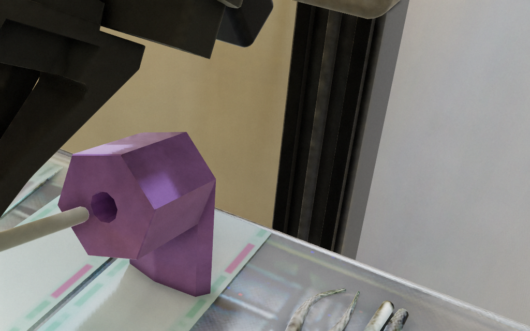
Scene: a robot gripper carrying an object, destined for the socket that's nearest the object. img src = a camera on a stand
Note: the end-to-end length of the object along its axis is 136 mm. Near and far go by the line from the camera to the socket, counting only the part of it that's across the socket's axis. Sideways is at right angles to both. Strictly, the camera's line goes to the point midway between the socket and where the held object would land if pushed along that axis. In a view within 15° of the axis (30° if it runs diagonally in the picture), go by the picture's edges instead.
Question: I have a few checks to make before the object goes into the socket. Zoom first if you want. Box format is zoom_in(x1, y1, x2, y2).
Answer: zoom_in(0, 150, 140, 290)
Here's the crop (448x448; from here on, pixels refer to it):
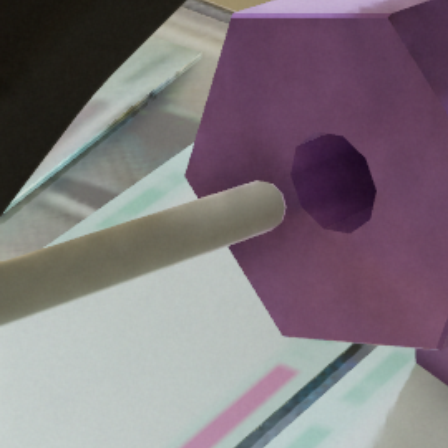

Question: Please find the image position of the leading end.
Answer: [269, 203]

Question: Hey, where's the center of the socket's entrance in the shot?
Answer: [333, 182]

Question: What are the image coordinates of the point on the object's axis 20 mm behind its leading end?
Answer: [122, 253]

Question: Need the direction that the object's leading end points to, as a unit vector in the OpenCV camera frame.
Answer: [0.45, -0.17, 0.88]

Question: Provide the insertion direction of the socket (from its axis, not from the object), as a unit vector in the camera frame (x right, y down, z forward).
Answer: [0.43, -0.23, 0.87]

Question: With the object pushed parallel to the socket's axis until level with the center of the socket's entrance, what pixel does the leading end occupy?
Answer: [299, 190]

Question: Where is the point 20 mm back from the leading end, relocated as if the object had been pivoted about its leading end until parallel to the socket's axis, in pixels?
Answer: [127, 265]

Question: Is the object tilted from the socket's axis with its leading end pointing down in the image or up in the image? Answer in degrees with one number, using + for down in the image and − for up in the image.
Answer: 4

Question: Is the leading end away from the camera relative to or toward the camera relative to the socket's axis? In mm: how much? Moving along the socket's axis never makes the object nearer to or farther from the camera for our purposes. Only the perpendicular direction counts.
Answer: 4.7 mm away

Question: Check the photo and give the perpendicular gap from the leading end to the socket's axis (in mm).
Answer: 4.7
